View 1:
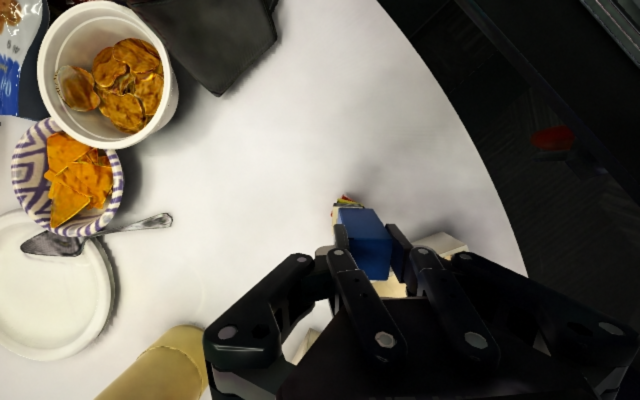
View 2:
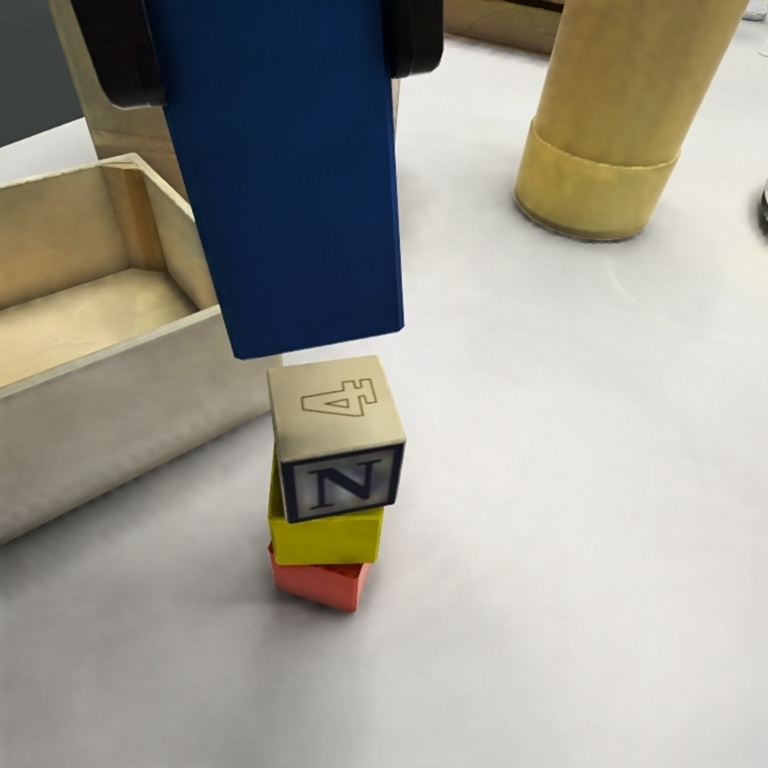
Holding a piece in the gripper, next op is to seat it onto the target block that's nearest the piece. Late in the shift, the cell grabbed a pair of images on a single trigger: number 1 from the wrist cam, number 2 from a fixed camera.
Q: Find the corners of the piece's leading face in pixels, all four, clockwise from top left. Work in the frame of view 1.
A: (338, 206), (373, 208), (370, 240), (335, 239)
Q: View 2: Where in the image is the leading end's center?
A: (313, 308)
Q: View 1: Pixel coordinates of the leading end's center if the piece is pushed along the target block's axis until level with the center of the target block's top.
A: (352, 217)
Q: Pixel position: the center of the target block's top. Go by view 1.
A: (347, 221)
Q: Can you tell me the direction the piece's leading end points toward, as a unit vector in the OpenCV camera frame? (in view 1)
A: [-0.01, -0.29, 0.96]
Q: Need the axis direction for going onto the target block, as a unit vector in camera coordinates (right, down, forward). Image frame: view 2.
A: [-0.07, 0.68, 0.73]
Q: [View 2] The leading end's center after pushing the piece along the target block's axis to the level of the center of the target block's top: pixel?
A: (317, 417)
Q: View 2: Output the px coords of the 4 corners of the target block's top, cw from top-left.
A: (264, 365), (378, 351), (409, 441), (277, 462)
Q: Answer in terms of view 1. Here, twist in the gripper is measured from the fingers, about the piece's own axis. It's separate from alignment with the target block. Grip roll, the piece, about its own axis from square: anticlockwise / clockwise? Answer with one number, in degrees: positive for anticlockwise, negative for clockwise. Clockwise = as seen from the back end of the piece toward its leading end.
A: -3
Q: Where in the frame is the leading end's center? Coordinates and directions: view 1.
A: (354, 224)
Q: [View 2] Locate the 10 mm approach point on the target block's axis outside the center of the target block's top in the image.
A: (333, 372)
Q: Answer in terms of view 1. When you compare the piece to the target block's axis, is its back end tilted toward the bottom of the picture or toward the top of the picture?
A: Down
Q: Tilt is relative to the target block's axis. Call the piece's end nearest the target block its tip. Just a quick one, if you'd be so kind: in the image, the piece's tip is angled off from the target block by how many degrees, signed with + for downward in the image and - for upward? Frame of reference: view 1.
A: -11°
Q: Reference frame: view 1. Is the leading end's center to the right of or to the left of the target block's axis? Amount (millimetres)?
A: Right, 5 mm
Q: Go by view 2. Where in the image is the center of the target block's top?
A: (333, 401)
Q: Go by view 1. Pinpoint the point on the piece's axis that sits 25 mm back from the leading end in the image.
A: (359, 237)
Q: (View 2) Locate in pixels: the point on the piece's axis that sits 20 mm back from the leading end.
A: (295, 203)
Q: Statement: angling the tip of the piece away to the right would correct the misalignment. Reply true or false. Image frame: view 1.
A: true
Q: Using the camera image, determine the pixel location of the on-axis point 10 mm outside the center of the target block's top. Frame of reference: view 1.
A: (347, 223)
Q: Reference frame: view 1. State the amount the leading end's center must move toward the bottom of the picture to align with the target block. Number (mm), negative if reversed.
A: +4
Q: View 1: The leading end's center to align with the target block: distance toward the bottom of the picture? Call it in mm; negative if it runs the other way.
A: +4
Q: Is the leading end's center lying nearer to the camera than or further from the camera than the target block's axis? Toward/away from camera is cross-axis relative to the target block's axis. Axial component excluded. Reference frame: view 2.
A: Nearer
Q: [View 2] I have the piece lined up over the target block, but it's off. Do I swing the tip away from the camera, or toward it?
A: Away from the camera.
